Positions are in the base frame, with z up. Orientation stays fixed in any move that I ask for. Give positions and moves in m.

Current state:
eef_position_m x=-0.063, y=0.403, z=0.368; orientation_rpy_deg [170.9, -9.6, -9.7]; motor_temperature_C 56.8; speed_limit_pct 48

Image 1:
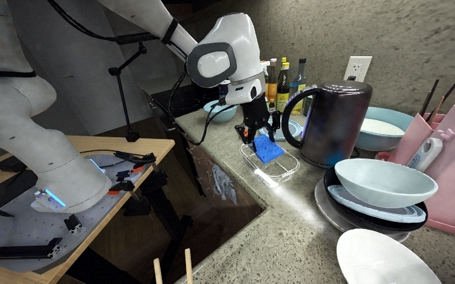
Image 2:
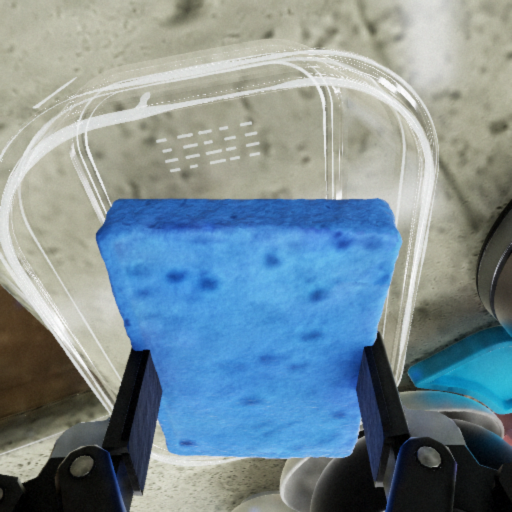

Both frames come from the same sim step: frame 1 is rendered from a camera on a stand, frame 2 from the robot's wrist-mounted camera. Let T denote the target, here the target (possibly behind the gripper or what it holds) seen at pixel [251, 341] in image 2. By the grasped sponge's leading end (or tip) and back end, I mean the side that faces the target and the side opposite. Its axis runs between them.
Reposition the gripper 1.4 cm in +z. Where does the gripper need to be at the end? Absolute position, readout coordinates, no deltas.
x=-0.063, y=0.403, z=0.382
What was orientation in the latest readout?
[170.9, -9.6, -9.7]
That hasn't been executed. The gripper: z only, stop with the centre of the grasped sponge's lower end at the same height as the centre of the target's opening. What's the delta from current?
x=0.000, y=0.000, z=-0.010
